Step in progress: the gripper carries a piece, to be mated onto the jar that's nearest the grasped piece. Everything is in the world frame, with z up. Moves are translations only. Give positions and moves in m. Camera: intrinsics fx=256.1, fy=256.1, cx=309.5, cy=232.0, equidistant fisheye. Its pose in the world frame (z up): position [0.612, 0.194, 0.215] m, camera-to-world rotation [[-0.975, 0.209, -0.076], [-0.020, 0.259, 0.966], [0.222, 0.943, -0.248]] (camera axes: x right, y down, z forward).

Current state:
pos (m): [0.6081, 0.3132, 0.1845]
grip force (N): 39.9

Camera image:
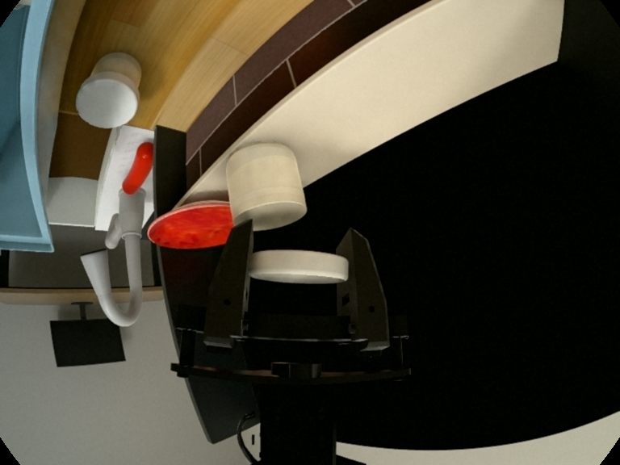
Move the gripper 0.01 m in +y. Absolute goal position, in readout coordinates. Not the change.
[0.6081, 0.3232, 0.1845]
